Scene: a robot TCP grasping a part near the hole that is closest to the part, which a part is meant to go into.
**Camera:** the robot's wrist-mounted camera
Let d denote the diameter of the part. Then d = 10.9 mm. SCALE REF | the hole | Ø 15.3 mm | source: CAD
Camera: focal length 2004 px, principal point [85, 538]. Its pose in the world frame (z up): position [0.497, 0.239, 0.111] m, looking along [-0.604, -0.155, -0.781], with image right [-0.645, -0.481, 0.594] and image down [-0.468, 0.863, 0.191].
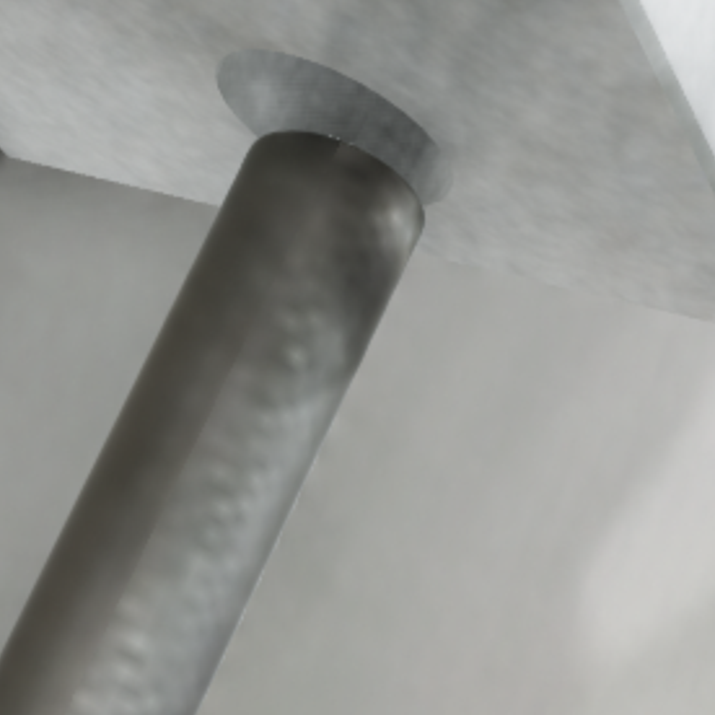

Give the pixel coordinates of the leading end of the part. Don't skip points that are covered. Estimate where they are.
[340, 179]

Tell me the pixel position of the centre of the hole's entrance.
[332, 130]

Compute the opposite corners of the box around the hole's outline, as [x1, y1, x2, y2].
[216, 49, 452, 205]

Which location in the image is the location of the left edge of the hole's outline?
[216, 66]

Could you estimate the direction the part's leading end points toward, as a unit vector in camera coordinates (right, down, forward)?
[0.43, -0.88, 0.22]

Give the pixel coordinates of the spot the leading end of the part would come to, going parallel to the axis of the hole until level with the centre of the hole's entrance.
[366, 133]

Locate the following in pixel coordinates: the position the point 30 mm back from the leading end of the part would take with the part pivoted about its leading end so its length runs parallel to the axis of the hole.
[87, 638]

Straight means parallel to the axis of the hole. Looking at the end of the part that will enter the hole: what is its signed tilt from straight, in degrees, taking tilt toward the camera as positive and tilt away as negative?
-4°

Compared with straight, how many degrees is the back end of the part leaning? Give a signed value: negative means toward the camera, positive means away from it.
-4°

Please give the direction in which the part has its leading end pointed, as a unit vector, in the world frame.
[0.00, -1.00, -0.08]

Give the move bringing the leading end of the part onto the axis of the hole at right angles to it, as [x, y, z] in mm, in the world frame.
[0.2, 0.0, -2.6]

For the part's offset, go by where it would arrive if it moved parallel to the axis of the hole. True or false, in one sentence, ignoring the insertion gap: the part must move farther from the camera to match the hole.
True, it must move farther from the camera.

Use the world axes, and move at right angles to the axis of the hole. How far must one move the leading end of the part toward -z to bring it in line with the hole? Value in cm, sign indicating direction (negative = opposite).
0.26

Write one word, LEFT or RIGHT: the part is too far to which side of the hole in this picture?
RIGHT

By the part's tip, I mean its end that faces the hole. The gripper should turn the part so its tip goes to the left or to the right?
So the tip goes to the right.
